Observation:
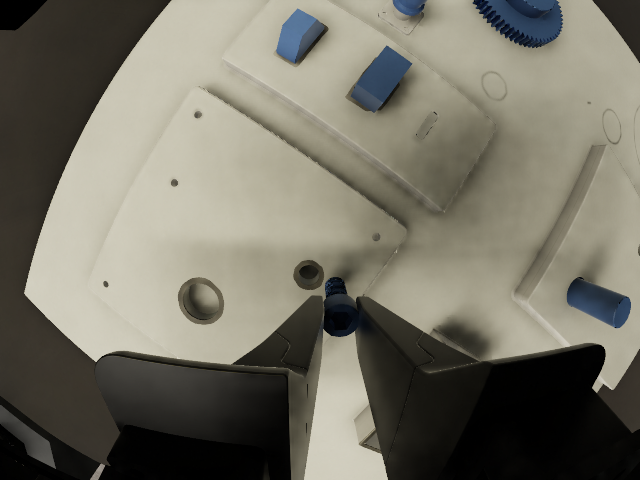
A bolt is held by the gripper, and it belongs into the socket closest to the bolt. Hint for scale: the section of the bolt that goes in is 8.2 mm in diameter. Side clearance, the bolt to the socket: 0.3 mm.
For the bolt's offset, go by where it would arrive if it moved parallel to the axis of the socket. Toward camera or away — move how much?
5 mm toward the camera.
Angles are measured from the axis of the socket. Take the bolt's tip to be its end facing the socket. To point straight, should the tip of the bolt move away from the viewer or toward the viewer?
away
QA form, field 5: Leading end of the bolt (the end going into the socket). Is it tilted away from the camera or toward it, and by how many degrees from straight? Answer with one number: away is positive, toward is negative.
-8°
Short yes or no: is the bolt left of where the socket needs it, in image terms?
No
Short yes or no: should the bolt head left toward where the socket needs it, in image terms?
Yes
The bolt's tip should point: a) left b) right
a
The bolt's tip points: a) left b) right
b
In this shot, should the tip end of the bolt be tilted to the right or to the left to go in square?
It should be tilted to the left.
